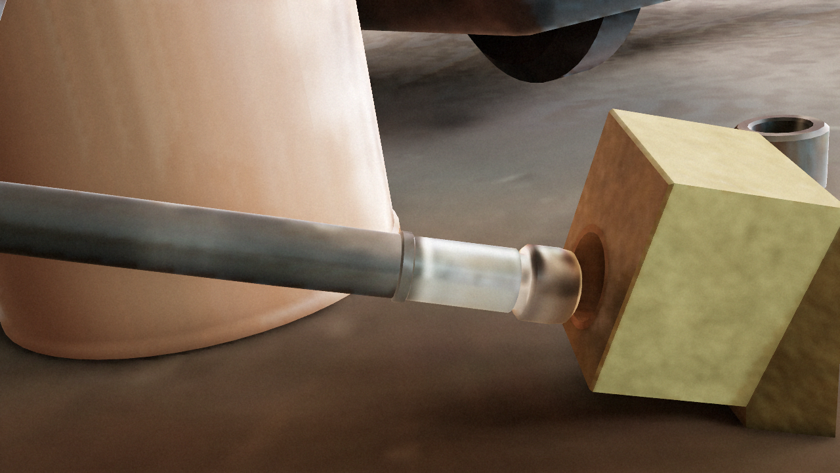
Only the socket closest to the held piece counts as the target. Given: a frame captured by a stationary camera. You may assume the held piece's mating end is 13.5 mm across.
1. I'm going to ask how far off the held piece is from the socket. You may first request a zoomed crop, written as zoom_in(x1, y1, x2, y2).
zoom_in(270, 113, 630, 473)
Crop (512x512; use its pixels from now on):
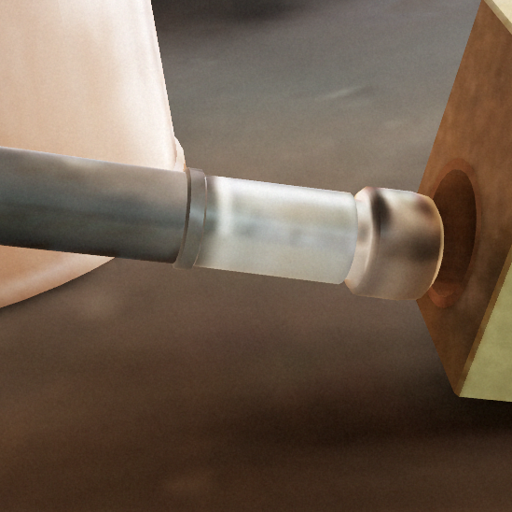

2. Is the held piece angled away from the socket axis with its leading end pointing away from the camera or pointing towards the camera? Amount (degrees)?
0°

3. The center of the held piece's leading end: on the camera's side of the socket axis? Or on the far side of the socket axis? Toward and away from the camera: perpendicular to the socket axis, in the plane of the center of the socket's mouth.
far side

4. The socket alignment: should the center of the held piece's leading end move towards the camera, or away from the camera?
towards

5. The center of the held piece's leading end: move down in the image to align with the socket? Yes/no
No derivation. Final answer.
no

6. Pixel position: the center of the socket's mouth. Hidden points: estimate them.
(449, 232)

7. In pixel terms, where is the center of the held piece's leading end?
(427, 248)

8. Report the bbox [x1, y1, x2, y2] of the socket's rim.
[424, 169, 476, 296]

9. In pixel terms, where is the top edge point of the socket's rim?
(456, 168)

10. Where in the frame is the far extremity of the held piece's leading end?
(409, 245)

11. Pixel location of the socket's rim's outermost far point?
(425, 230)

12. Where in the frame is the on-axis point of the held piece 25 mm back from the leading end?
(232, 224)

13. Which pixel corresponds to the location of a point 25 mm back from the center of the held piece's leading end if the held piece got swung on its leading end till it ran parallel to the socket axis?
(232, 225)

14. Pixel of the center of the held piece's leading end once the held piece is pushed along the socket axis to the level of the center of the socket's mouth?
(441, 250)
